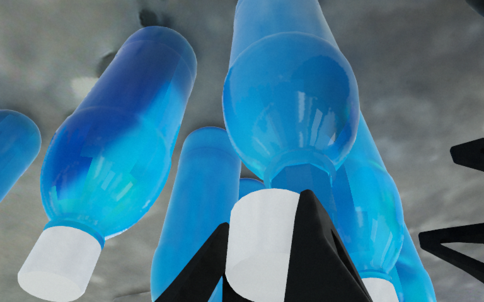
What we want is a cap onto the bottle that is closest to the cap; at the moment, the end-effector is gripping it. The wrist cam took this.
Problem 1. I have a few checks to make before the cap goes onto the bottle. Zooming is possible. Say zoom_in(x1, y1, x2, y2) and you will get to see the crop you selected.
zoom_in(170, 52, 420, 302)
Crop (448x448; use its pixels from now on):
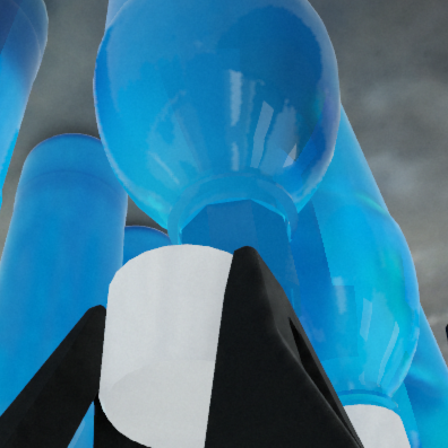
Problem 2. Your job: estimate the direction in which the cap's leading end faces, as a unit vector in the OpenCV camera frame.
[0.04, -0.62, 0.79]
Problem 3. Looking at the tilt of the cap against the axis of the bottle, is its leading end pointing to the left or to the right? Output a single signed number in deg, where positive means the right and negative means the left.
1
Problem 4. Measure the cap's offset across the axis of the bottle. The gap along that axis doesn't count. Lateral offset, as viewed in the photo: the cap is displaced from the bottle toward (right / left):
Left
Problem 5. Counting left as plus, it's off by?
11.8 mm
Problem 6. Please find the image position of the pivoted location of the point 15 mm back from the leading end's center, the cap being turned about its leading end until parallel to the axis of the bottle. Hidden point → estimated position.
[188, 365]
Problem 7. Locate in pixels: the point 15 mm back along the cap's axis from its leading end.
[187, 364]
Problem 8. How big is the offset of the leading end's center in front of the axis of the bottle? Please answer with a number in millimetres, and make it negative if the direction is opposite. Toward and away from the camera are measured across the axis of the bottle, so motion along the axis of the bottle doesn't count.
9.4
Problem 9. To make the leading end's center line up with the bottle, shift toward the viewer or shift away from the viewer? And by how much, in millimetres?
9.4 mm away
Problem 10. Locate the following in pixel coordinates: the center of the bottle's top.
[243, 307]
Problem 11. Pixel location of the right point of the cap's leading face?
[263, 294]
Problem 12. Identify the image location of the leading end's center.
[184, 299]
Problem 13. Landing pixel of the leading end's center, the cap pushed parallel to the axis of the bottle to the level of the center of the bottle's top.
[184, 282]
